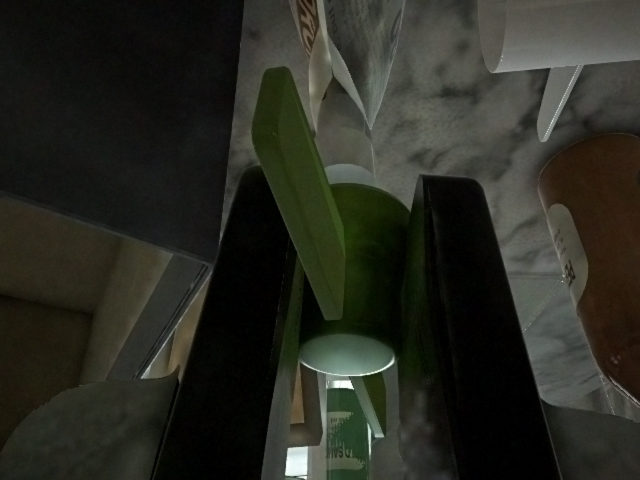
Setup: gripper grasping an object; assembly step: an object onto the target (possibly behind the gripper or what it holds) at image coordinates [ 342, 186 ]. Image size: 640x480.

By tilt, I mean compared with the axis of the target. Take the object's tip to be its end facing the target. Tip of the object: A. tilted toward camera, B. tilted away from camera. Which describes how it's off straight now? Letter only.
B

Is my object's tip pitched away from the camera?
Yes.

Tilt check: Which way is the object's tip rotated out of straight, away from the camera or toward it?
The tip is rotated 2° away from the camera.

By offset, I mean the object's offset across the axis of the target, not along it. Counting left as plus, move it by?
1 mm

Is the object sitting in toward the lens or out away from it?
in

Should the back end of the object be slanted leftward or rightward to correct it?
It should be slanted rightward.
